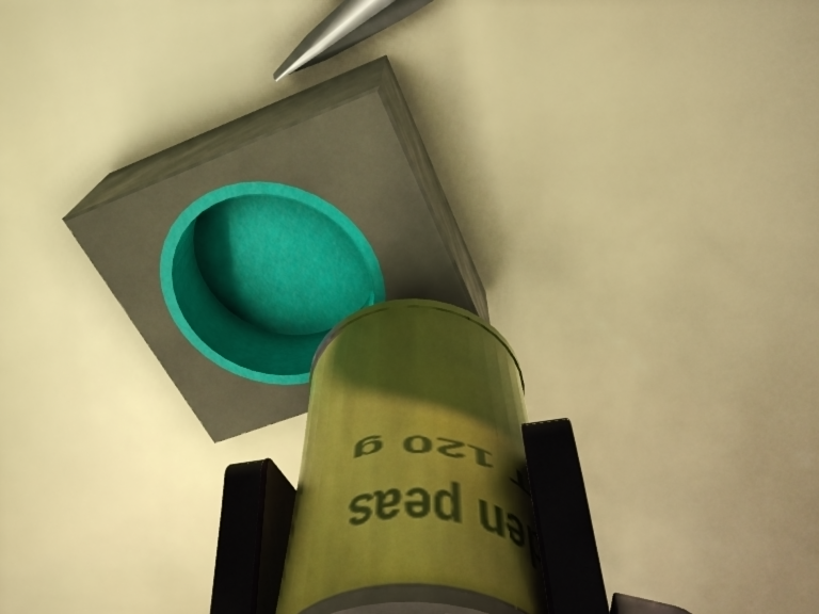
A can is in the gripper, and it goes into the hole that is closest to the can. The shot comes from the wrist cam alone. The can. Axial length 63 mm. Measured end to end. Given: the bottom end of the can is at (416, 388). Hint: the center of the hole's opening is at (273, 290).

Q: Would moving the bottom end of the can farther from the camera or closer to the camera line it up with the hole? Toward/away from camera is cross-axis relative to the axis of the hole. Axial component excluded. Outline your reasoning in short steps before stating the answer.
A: Leading end at (416, 388), hole at (273, 290)
Gap along the axis ≈ 20.0 mm
Pushed straight in, it lands at (417, 335)
Its miss has a component of 20.0 px farther from the camera
Scale that way ≈ 3.96 px/mm
Offset = 20.0 / 3.96 = 5.1 mm
Answer: Closer

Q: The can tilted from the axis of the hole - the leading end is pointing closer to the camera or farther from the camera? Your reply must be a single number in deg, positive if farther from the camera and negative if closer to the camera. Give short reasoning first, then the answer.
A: If it were straight, the can would be seen about 35° from end-on
It's seen about 41° from end-on
Its tail end leans 41 - 35 = 6° farther from the camera, so its leading end points closer to the camera
Answer: -6

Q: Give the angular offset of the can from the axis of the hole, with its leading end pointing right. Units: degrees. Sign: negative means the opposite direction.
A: -1
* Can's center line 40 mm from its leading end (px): (414, 556)
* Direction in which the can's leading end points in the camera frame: [0.02, -0.57, 0.82]
